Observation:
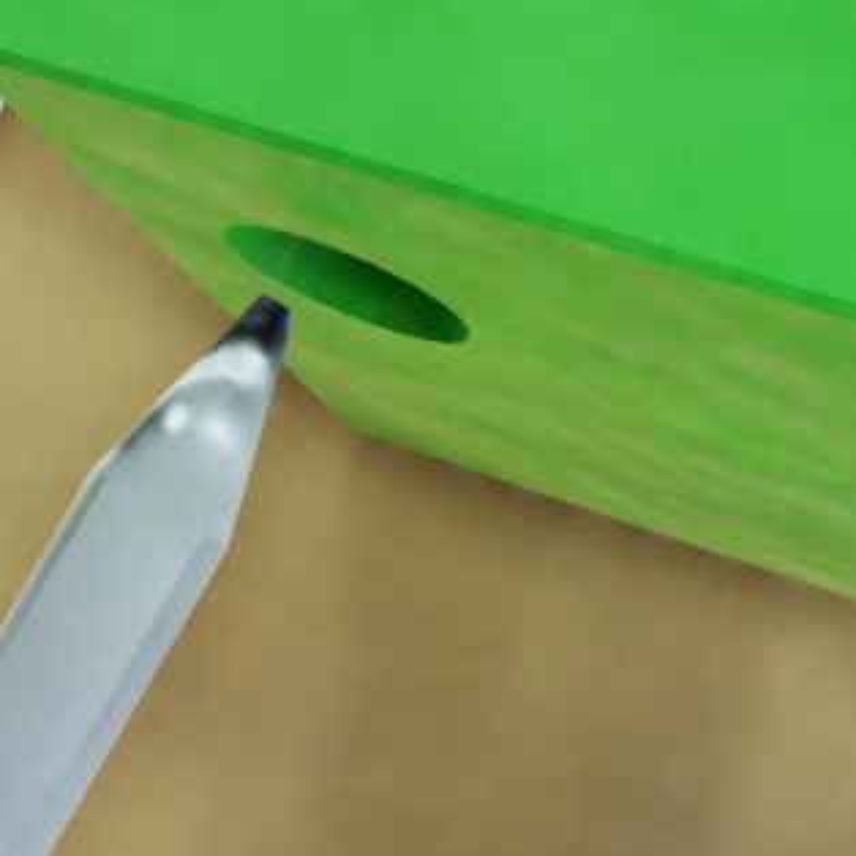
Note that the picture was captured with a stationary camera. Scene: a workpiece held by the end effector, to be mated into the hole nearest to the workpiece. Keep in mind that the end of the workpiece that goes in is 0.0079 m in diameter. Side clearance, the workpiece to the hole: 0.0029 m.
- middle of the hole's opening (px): [346, 285]
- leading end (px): [278, 304]
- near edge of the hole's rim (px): [359, 257]
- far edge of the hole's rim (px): [334, 309]
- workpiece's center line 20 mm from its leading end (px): [81, 649]
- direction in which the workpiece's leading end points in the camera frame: [0.49, -0.87, 0.03]
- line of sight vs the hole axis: 78°
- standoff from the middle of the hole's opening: 2.8 mm
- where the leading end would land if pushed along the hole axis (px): [299, 254]
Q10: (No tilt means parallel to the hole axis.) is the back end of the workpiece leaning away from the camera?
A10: yes
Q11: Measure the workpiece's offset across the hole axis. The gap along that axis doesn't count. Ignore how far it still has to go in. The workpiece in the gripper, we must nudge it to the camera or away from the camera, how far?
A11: Away from the camera, 2.3 mm.
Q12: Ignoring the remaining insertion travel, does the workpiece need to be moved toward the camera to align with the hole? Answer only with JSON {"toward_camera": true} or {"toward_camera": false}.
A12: {"toward_camera": false}
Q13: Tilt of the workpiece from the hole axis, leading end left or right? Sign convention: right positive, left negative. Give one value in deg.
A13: +7
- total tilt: 8°
